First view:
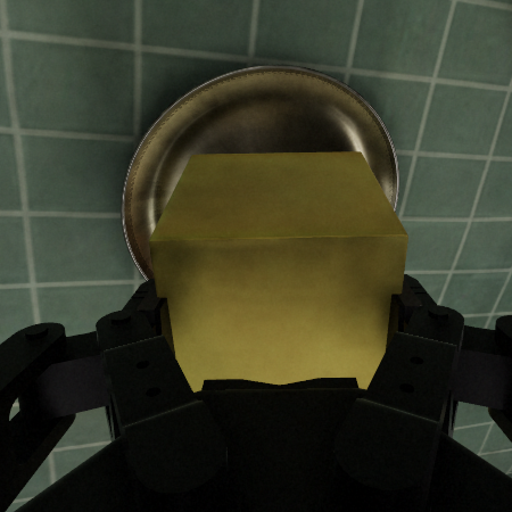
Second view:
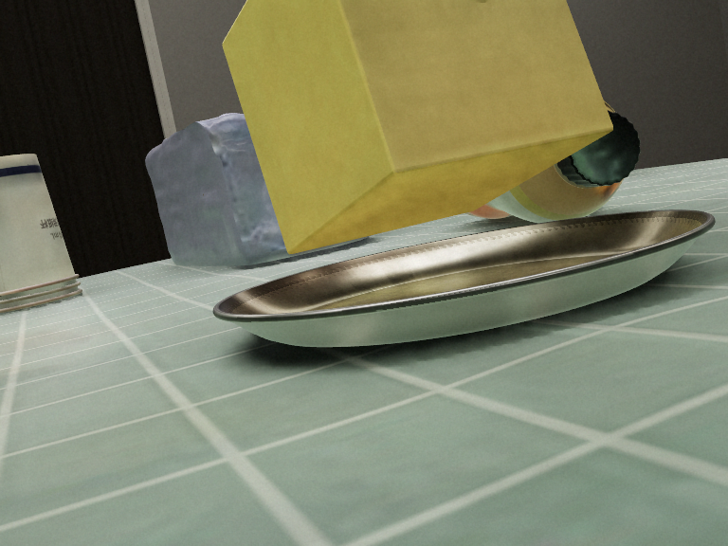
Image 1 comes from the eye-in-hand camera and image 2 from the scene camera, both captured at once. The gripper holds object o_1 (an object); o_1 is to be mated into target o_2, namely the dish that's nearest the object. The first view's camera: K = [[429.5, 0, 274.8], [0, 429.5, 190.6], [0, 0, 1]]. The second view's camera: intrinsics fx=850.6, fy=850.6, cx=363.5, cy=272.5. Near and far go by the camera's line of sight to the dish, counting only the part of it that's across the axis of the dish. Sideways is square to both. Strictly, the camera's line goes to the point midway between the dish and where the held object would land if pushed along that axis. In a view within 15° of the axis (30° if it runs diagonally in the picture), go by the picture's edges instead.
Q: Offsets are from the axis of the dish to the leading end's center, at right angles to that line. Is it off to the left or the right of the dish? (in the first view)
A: left
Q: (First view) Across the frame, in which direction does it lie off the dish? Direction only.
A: left
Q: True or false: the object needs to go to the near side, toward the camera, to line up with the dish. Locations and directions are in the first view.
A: False
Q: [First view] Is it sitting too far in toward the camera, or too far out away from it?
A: Too far in toward the camera
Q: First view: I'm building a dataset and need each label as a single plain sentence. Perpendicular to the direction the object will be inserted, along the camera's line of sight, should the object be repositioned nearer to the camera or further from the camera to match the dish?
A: It should be repositioned further from the camera.
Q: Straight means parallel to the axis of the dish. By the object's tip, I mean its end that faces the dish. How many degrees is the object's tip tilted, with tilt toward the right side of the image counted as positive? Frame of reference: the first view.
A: 13°
